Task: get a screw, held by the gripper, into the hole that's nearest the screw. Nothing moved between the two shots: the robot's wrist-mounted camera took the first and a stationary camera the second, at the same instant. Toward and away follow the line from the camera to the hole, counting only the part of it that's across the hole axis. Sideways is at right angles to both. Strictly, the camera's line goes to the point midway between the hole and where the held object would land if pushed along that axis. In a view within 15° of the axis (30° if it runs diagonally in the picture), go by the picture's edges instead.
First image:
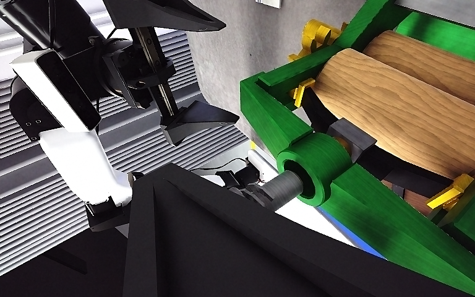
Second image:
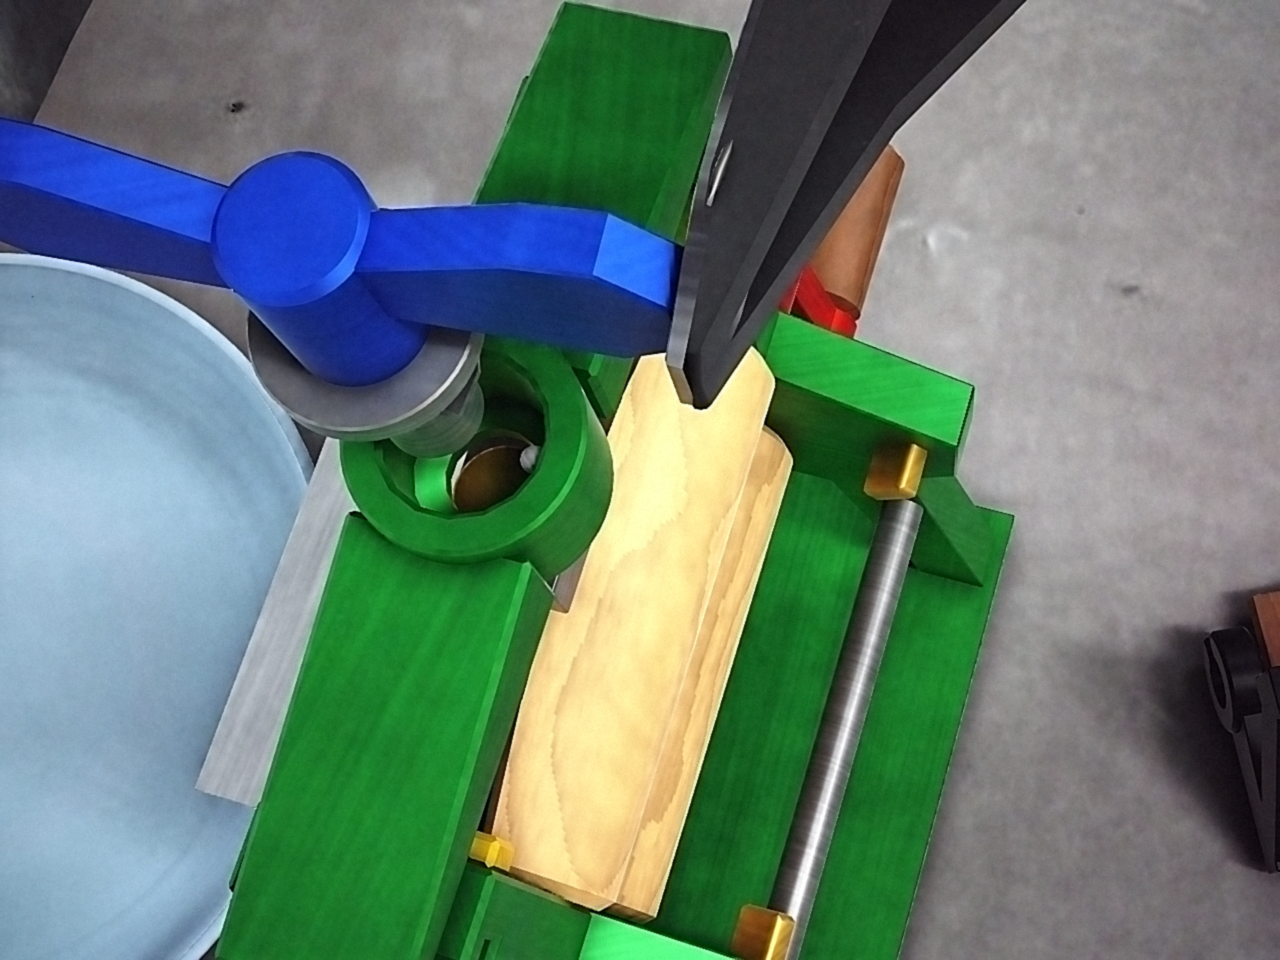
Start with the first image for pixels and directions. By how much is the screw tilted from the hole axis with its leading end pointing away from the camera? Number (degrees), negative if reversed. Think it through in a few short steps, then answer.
Leading end at (295, 180)
10 mm back along its center line: (278, 191)
If it were straight, that would be at (278, 191)
The difference has a component of 0.2 px further from the camera
At about 0.9 px/mm, that's 0.2 / 0.9 = 0.2 mm
Its back end leans asin(0.2 / 10) = 1° that way, so its leading end points nearer to the camera
Answer: -1
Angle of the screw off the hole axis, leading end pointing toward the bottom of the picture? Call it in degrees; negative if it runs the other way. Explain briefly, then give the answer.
Leading end at (295, 180)
10 mm back along its center line: (278, 191)
If it were straight, that would be at (278, 191)
The difference has a component of 0.3 px toward the top of the picture
At about 2.38 px/mm, that's 0.3 / 2.38 = 0.1 mm
Its back end leans asin(0.1 / 10) = 1° that way, so its leading end points toward the bottom of the picture
Answer: 1
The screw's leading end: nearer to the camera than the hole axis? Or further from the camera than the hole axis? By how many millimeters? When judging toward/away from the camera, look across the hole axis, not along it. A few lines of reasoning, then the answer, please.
The first image: leading end at (295, 180), hole at (297, 179)
The second image: leading end at (436, 413), hole at (461, 432)
Let g be the gap along the axis, d the offset away from the first image's camera, and s the offset downward in the first image
s ≈ -0.1 mm
In the first image it looks 0.8 mm out along the axis: 0.88 g + 0.48 d = 0.8
In the second image it looks 3.5 mm out along the axis: 0.41 g - 0.86 d + 0.3 s = 3.5
Solving: g = 2.5 mm, d = -2.9 mm
Answer: Nearer, 2.9 mm
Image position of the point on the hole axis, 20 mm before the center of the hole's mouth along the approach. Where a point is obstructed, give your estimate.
(263, 202)
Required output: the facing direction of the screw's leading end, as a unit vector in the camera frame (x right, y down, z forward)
[0.83, -0.45, 0.32]
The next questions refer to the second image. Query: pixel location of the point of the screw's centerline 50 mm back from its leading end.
(295, 234)
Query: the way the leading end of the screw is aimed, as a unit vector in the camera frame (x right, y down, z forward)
[0.14, 0.28, 0.95]
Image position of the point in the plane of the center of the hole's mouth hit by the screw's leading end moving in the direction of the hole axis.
(442, 420)
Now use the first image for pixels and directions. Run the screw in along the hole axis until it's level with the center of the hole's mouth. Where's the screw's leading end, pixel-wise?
(299, 177)
